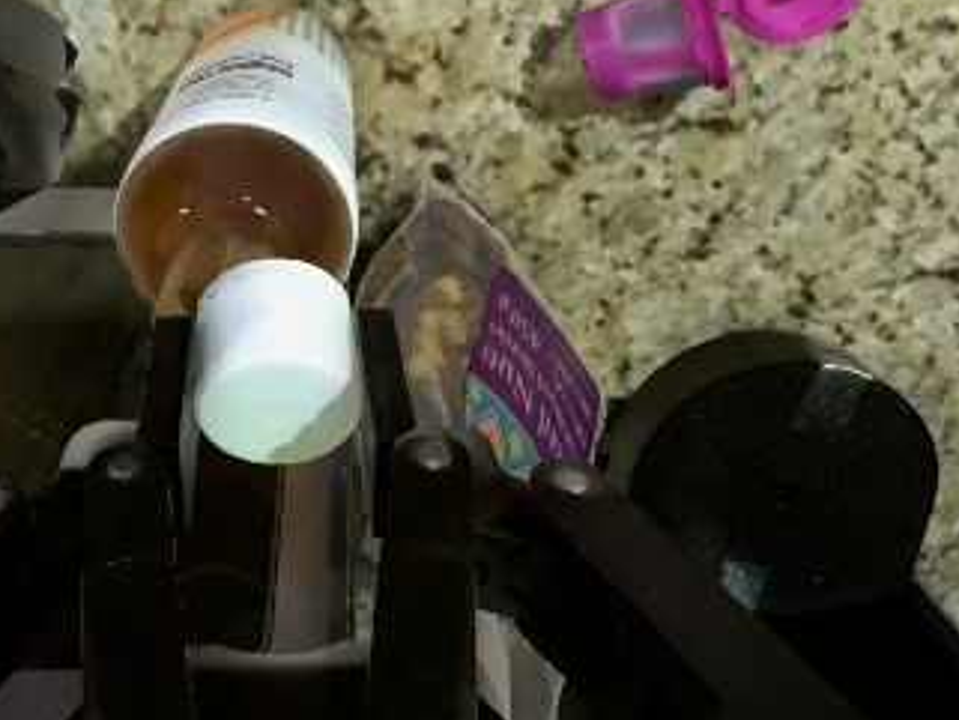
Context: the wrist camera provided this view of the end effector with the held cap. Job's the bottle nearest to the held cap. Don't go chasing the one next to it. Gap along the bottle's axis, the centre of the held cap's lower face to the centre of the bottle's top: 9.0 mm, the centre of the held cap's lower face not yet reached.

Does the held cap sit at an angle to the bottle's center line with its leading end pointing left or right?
Left
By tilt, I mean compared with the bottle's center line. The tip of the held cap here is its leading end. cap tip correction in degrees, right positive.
6
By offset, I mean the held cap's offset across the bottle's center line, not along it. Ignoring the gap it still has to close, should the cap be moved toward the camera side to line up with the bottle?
No
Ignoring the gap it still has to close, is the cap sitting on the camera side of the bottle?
Yes
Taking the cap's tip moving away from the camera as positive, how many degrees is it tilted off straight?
-17°
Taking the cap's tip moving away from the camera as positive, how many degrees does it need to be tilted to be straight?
17°
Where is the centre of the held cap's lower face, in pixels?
(273, 315)
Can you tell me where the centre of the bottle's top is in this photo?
(211, 332)
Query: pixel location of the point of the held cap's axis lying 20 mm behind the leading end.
(274, 396)
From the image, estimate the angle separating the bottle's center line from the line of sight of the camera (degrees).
30°
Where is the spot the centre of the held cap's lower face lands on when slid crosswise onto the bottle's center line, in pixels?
(206, 354)
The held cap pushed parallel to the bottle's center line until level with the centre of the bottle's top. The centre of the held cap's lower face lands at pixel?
(275, 294)
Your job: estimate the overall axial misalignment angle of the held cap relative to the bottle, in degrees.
19°
